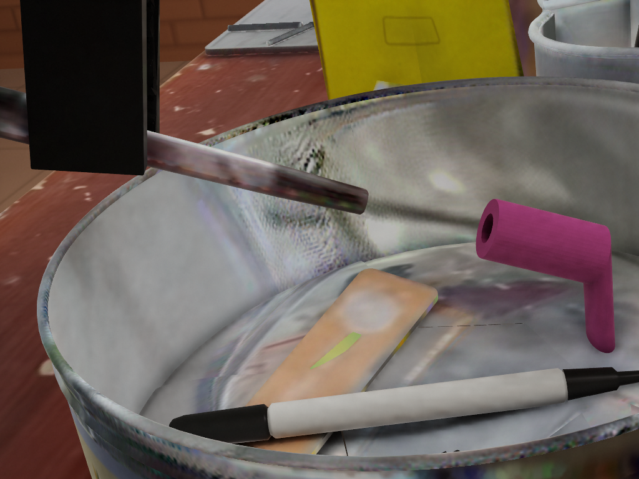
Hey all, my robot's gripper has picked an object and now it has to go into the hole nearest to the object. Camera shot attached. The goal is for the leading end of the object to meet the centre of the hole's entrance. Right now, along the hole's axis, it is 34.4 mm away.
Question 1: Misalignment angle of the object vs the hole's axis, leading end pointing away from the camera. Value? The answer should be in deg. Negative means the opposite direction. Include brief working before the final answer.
If it were straight, the object would be seen about 79° from end-on
It's seen about 82° from end-on
Its rear end leans 82 - 79 = 3° farther from the camera, so its leading end points closer to the camera
=> -3

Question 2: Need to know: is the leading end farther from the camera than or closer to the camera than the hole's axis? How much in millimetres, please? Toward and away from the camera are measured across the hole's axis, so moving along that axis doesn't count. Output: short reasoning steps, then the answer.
Leading end at (365, 202), hole at (487, 228)
Gap along the axis ≈ 34.4 mm
Pushed straight in, it lands at (483, 231)
Its miss has a component of 2.6 px farther from the camera
Scale that way ≈ 1.11 px/mm
Offset = 2.6 / 1.11 = 2.3 mm
=> farther, 2.3 mm

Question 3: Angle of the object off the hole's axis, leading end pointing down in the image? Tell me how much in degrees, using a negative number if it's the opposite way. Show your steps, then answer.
Leading end at (365, 202)
50 mm back along its center line: (186, 157)
If it were straight, that would be at (185, 159)
The difference has a component of 1.2 px up in the image
At about 3.76 px/mm, that's 1.2 / 3.76 = 0.3 mm
Its rear end leans asin(0.3 / 50) = 0° that way
=> 0

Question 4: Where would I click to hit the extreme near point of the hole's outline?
(491, 229)

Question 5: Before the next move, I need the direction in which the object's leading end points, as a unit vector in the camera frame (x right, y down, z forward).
[0.97, 0.23, 0.11]

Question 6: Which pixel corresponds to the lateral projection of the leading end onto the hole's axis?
(368, 199)
